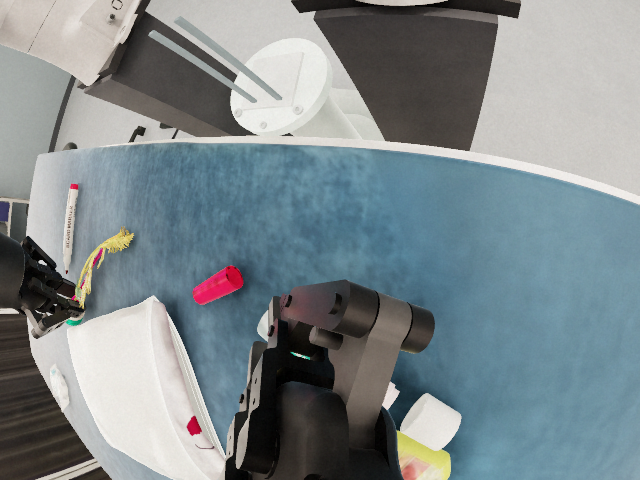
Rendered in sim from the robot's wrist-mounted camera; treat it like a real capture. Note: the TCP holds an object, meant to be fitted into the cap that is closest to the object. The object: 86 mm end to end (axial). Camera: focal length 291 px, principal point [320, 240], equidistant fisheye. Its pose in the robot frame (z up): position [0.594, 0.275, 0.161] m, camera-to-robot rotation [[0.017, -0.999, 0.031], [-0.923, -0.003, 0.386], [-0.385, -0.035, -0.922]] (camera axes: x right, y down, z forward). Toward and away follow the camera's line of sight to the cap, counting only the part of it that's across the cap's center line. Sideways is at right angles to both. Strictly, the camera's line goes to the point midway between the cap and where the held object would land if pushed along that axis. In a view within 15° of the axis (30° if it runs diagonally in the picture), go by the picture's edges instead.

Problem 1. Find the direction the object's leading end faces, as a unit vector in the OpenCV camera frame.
[0.77, 0.47, -0.43]

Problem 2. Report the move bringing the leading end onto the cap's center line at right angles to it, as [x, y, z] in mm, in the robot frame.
[1.6, -0.9, -5.0]

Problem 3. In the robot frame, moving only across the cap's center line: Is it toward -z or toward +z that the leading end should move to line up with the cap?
-z

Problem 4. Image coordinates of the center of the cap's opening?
[413, 412]

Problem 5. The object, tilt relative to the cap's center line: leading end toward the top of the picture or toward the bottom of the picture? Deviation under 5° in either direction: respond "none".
none

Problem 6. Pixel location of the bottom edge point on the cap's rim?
[401, 429]

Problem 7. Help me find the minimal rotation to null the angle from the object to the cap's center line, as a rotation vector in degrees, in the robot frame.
[4, -2, -1]

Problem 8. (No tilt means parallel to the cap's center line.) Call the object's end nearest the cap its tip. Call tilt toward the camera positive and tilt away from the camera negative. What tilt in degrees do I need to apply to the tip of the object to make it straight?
-5°

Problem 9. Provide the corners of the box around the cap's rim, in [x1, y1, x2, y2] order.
[401, 395, 426, 429]

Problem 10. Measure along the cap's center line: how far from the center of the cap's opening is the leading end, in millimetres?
14.6 mm

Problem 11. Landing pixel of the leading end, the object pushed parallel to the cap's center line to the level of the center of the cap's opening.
[411, 419]

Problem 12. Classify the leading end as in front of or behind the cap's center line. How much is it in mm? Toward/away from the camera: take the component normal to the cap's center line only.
Hard to tell from this view: probably between 9.0 mm in front and 2.0 mm behind. I'd look again from closer, or from another side.

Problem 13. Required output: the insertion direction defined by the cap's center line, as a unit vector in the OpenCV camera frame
[0.79, 0.50, -0.35]

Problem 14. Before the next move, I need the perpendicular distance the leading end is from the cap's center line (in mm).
5.3 mm
